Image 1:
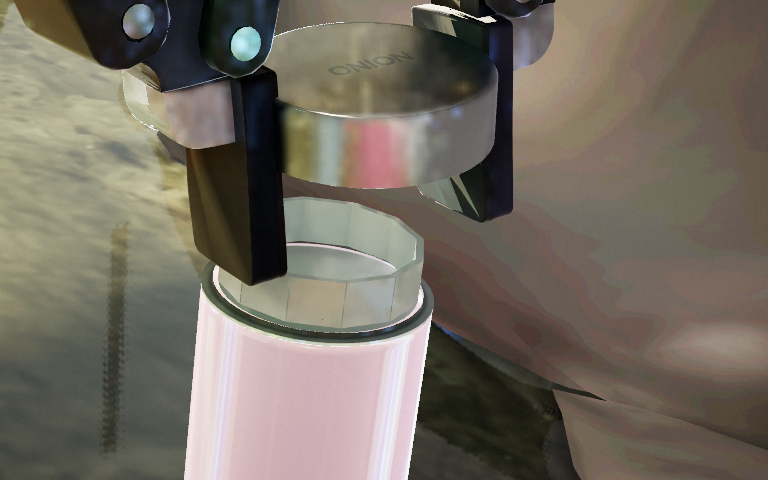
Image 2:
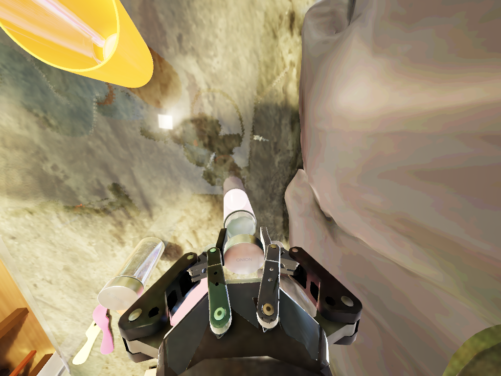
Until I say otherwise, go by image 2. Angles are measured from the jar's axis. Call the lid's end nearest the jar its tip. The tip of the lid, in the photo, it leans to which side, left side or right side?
right
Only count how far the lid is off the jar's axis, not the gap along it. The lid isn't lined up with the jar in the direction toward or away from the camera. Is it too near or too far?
Too far
